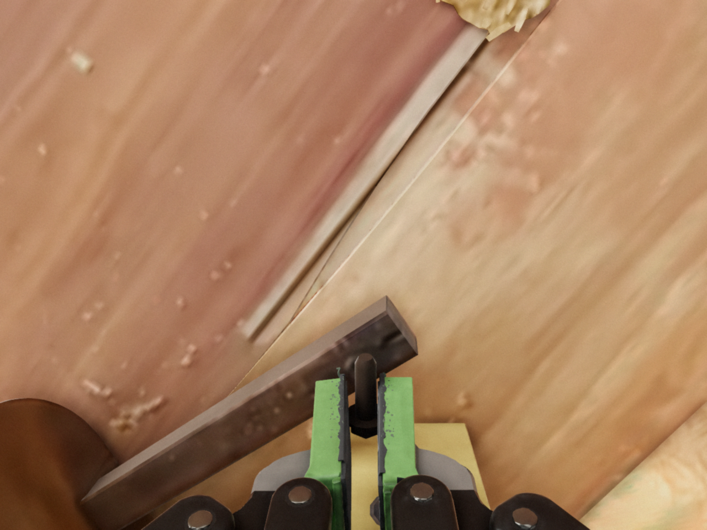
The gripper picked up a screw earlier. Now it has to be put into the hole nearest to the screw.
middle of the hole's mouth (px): (403, 510)
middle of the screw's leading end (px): (366, 428)
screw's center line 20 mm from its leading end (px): (365, 365)
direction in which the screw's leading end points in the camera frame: [0.02, 0.91, 0.40]
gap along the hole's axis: 24 mm
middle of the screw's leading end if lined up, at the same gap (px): (403, 431)
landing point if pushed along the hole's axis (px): (367, 505)
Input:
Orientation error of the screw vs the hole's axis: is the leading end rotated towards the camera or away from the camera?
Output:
away
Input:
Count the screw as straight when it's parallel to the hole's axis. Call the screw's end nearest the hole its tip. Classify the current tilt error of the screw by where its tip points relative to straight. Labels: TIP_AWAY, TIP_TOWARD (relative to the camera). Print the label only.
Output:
TIP_AWAY
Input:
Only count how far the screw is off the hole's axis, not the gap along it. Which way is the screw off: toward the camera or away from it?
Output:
Away from the camera, 2 mm.
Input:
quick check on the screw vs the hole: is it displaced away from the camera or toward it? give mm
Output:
away from the camera, 2 mm
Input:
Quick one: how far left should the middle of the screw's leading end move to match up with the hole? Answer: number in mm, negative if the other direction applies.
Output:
-10
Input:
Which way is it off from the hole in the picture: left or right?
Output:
Left
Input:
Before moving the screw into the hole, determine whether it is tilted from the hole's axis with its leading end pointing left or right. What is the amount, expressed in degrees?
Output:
left, 1°
